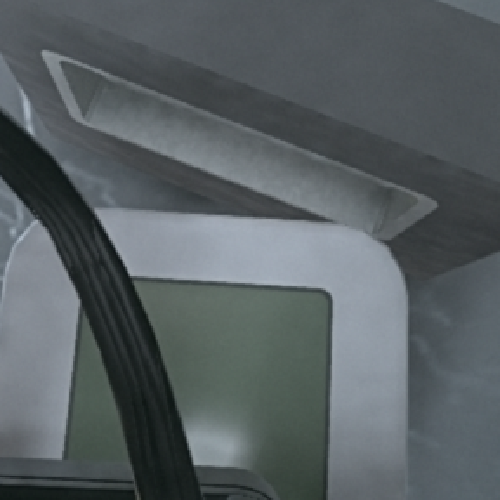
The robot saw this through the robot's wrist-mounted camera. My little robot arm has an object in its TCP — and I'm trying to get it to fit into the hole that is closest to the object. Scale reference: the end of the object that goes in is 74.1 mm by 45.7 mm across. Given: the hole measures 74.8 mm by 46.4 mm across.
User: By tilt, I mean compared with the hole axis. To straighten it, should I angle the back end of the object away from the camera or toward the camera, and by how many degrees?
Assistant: Away from the camera, 4 degrees
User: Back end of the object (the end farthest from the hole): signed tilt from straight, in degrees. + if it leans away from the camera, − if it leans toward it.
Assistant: -4°
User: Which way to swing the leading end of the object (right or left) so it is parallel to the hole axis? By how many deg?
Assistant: 17° right
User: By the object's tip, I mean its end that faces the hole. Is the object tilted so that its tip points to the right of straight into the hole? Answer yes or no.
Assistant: no
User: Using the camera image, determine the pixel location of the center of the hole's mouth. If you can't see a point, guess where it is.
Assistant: (233, 156)
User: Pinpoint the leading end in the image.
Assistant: (210, 236)
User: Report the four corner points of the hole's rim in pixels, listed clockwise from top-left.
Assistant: (56, 56), (423, 198), (374, 235), (85, 122)
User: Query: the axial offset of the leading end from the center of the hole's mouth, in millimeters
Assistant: 18.0
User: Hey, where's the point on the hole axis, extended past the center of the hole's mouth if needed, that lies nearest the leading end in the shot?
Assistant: (202, 233)
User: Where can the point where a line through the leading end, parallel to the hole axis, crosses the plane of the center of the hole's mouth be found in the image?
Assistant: (241, 159)
